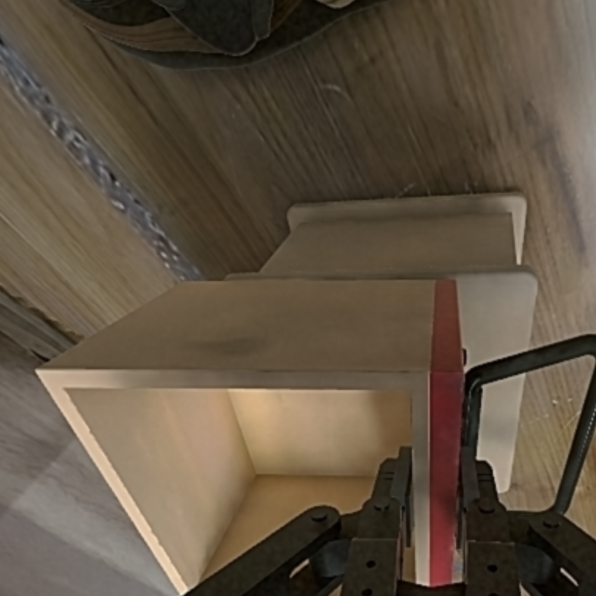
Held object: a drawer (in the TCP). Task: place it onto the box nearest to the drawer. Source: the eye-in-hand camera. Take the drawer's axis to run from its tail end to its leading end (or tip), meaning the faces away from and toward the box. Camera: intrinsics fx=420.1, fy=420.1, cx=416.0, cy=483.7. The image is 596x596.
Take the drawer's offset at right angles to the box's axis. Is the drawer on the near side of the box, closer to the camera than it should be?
Yes
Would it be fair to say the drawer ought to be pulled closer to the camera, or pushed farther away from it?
pushed
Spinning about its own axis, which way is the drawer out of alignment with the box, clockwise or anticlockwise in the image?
It's out clockwise.
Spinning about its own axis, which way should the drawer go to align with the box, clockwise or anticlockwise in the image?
It should go anticlockwise.
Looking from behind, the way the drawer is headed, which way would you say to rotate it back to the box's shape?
Counterclockwise.
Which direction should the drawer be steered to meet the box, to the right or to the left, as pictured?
It should be steered to the right.
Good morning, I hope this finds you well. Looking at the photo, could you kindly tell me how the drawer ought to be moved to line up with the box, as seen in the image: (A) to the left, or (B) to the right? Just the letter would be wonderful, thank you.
B
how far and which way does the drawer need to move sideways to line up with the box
29.5 mm right
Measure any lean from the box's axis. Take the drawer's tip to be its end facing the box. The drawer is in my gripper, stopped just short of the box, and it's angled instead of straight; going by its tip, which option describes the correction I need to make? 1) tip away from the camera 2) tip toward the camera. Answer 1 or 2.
2
